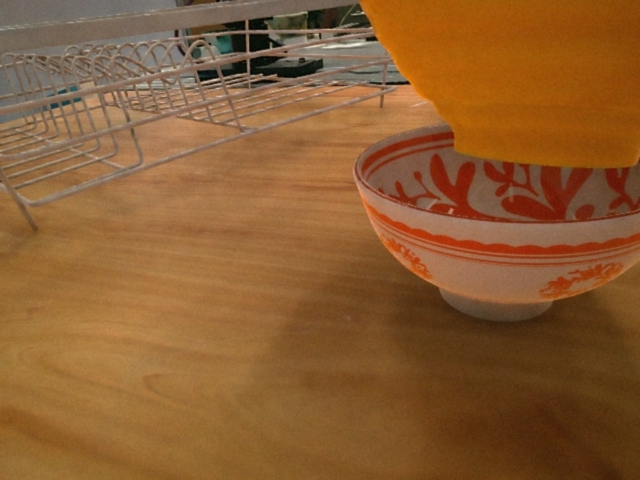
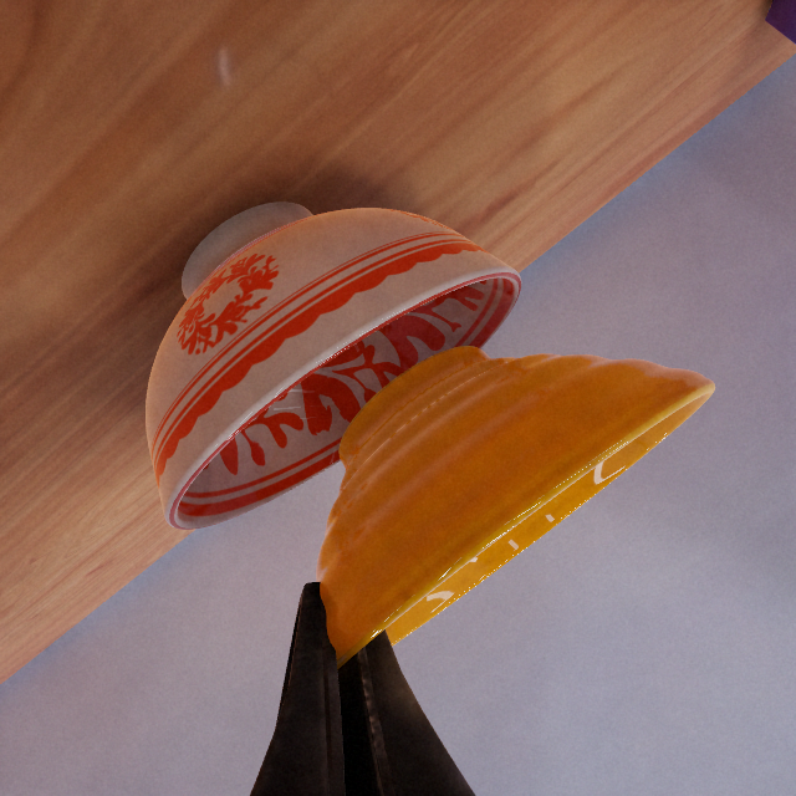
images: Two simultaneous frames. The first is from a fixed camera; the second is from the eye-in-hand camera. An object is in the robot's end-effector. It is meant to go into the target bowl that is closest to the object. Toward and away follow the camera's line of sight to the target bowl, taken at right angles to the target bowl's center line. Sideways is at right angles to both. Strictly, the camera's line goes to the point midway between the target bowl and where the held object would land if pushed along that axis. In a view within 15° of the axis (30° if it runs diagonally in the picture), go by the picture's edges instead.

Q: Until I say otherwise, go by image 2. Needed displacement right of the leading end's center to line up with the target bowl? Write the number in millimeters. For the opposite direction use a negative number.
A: -13.6
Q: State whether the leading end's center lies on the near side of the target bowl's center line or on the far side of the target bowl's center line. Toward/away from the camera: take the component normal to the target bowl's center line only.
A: Far side
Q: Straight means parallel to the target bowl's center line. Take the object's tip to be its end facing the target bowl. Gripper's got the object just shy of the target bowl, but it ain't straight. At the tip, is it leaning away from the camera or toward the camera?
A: Away
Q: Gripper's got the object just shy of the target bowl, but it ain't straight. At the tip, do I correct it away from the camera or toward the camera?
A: Toward
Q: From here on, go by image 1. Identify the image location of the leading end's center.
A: x=539, y=154
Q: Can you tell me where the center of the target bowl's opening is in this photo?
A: x=506, y=157
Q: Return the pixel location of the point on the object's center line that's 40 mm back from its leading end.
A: x=561, y=24
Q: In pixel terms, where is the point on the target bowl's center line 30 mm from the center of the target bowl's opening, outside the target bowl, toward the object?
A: x=514, y=74
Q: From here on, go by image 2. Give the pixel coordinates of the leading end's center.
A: x=414, y=409
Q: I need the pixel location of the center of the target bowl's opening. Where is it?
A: x=360, y=412
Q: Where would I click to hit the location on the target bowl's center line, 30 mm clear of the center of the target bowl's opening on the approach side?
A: x=421, y=497
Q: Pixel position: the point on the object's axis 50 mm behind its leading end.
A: x=517, y=543
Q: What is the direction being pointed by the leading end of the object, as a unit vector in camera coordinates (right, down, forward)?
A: [-0.56, -0.74, 0.39]
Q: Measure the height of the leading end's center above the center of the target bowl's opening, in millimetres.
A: 6.7 mm
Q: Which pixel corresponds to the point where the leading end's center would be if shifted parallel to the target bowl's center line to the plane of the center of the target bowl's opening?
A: x=402, y=392
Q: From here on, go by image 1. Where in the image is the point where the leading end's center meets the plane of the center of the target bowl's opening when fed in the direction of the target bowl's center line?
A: x=537, y=173
